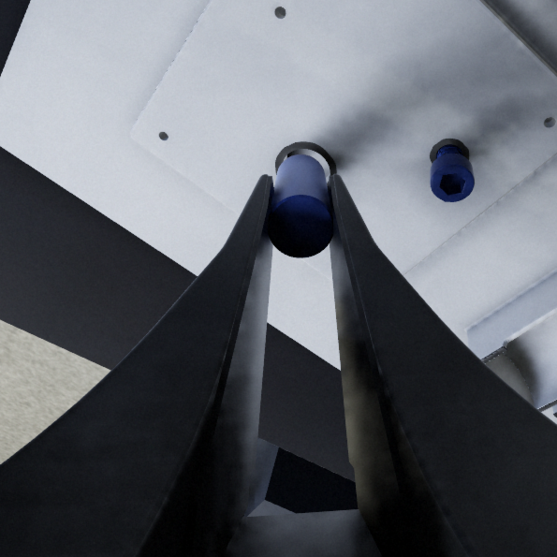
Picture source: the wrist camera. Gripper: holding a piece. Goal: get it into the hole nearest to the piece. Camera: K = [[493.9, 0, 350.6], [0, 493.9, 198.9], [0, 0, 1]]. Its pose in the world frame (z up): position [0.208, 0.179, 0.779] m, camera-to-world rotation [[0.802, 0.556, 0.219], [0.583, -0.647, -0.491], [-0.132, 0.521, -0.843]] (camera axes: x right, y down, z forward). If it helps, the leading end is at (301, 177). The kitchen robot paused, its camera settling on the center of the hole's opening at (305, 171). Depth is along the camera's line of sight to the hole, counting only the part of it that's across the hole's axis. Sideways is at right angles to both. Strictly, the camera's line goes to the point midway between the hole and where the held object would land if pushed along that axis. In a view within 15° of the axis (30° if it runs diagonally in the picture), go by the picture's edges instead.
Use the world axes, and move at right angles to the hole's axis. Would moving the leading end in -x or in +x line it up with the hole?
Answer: +x

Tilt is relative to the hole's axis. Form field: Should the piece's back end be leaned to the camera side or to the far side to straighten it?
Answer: The back end should be leaned 19.2° to the far side.

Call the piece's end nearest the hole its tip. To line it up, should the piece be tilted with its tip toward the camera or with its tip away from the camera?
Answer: Tilt it 19.2° with its tip toward the camera.
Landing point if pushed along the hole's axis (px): (305, 167)

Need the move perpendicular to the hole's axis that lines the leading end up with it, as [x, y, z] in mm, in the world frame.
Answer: [0.9, -1.3, 0.0]
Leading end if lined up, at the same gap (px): (301, 181)
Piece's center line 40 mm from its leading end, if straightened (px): (268, 251)

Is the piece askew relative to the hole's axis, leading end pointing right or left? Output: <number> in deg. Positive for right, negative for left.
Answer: -5.7

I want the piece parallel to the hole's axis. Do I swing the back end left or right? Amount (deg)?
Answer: Left, 5.7 deg
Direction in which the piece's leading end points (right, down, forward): [-0.10, -0.28, 0.95]

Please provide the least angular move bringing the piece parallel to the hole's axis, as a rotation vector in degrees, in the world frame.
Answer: [20, -2, 0]

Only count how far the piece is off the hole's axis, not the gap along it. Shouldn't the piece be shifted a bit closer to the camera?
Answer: No

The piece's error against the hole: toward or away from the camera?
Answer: Toward
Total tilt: 20.0 deg
